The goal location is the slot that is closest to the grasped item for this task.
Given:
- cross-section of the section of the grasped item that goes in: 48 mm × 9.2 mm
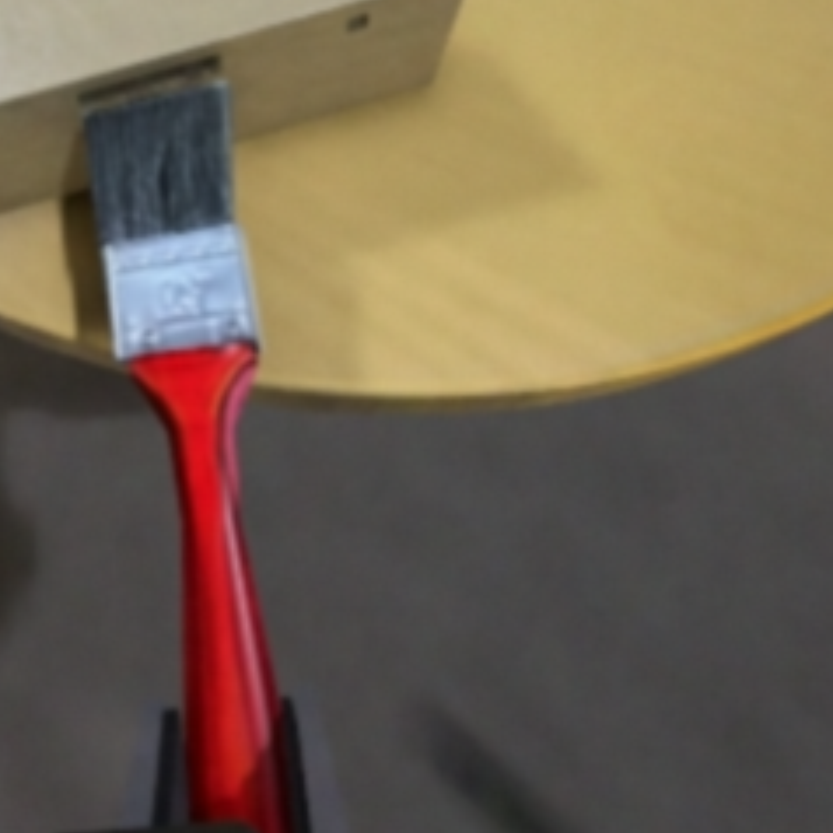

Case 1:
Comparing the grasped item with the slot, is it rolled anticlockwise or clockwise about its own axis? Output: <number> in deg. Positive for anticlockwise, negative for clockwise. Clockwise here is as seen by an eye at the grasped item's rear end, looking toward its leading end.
11.8
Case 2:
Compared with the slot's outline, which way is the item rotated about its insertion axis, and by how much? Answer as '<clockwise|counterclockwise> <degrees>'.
counterclockwise 11.8
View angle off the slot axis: 55.7 degrees
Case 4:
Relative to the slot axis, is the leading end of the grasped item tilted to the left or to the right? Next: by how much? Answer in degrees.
9.6 degrees right
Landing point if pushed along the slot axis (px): (151, 84)
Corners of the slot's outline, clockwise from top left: (74, 95), (221, 52), (222, 71), (80, 112)
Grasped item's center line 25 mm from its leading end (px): (167, 179)
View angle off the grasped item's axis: 65.6 degrees
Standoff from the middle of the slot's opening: 7.0 mm
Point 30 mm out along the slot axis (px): (176, 164)
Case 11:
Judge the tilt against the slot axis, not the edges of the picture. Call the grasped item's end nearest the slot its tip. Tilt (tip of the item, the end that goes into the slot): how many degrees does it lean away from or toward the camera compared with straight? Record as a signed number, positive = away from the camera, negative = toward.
-7.9°
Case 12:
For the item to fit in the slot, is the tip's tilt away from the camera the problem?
No
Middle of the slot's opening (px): (150, 83)
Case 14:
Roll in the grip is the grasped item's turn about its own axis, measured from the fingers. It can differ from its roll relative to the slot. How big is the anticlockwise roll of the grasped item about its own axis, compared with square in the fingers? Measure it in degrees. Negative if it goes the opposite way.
6.9
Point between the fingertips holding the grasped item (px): (235, 739)
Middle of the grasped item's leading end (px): (156, 101)
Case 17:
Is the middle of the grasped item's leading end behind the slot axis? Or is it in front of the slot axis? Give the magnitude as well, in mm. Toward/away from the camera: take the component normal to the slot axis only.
0.8 mm behind
